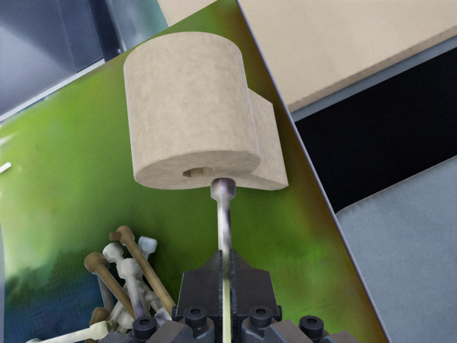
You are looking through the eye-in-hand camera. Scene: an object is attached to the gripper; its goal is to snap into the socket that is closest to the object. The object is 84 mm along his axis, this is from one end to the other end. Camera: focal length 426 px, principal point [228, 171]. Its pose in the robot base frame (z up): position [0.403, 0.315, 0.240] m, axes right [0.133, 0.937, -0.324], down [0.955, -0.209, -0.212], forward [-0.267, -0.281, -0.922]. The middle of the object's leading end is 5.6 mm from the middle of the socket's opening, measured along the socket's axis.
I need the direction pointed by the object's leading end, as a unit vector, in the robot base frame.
[-0.99, 0.09, -0.03]

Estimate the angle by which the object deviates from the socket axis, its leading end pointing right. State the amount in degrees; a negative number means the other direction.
7

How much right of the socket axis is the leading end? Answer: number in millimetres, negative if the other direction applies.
10

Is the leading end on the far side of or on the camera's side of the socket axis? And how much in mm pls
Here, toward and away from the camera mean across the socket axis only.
2 mm to the camera's side

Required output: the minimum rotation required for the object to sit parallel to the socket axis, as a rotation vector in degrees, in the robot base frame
[0, 2, 7]

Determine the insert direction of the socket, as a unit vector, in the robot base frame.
[-1.00, -0.02, 0.00]

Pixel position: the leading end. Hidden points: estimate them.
[222, 180]

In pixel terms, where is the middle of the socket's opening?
[198, 172]

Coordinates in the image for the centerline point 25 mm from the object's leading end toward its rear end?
[224, 238]

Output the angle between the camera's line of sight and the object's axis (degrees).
76

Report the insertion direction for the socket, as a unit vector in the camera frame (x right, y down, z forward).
[-0.15, -0.95, 0.27]

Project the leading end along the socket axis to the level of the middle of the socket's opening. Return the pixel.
[221, 167]
